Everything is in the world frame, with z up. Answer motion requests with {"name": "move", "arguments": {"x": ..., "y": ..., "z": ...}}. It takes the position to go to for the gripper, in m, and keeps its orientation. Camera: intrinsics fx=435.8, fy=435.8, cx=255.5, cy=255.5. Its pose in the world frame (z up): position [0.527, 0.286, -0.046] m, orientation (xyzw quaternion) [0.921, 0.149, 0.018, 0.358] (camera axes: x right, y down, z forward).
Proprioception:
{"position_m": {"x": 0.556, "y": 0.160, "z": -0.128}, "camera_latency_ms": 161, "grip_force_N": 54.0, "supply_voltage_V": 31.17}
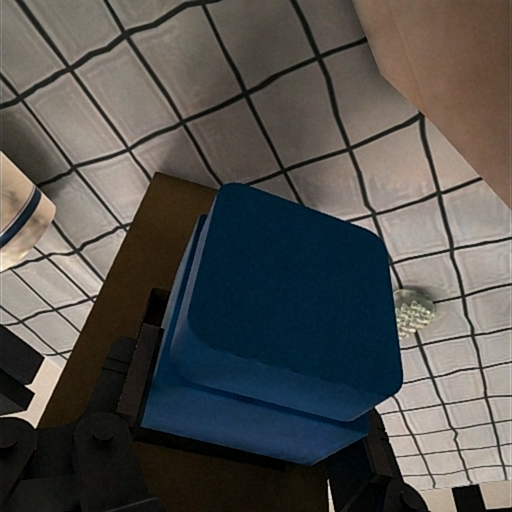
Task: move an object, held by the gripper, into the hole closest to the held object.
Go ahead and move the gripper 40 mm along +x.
{"name": "move", "arguments": {"x": 0.596, "y": 0.160, "z": -0.128}}
